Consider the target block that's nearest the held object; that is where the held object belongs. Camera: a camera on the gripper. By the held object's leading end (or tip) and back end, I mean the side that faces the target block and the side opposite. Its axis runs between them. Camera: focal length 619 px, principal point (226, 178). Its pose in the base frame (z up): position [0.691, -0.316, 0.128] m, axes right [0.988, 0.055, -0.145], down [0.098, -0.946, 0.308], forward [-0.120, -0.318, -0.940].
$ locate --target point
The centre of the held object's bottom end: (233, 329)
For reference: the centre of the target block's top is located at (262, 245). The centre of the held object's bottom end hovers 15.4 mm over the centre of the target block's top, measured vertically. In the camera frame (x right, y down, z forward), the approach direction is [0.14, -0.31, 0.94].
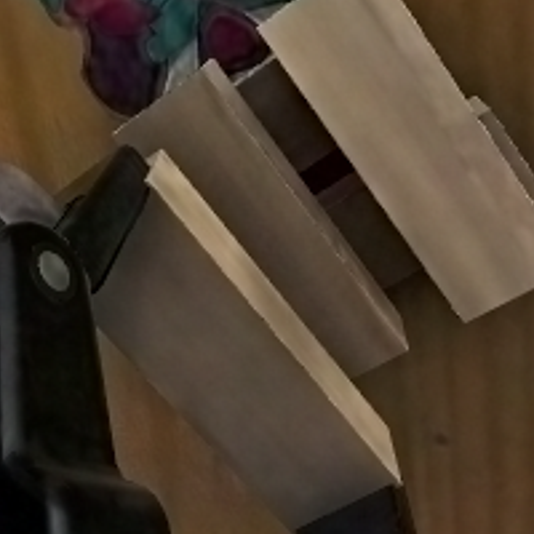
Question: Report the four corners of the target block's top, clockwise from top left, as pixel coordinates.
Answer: (107, 135), (201, 64), (411, 351), (314, 400)
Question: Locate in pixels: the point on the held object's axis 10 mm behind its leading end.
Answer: (230, 363)
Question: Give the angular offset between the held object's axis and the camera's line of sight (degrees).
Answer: 36
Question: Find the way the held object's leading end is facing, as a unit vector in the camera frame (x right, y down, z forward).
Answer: [0.06, -0.37, 0.93]
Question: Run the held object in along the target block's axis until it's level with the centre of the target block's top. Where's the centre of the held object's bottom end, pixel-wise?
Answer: (242, 292)
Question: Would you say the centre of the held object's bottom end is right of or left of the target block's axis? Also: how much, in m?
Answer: 0.0017 m left
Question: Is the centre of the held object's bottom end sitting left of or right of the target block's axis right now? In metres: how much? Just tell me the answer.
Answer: 0.0017 m left
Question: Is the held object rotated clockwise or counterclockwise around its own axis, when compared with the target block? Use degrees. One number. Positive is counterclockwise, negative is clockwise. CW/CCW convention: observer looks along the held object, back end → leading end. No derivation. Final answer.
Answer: 0
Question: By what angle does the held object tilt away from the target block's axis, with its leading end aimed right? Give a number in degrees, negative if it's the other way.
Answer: -6
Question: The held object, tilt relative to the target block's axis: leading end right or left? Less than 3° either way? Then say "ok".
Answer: Left
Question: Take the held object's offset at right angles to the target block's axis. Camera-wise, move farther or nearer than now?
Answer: Nearer
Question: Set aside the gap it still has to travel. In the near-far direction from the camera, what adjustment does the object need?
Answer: Move it nearer the camera.
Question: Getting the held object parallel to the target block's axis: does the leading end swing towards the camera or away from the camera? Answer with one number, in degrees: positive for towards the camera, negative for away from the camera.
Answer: -3
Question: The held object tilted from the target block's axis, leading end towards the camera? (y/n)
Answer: Yes
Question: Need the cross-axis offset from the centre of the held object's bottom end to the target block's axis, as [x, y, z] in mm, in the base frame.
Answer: [3.4, 11.6, 0.0]
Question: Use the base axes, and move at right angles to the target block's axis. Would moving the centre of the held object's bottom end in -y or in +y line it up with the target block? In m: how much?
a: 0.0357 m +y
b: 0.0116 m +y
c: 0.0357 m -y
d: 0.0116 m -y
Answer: b
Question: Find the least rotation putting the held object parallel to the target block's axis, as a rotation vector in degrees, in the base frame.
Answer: [-4, -5, 0]
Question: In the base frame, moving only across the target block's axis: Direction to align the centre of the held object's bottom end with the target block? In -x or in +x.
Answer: +x
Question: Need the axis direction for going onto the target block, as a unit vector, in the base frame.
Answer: [0.00, 0.00, -1.00]
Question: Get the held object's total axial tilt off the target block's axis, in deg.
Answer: 6
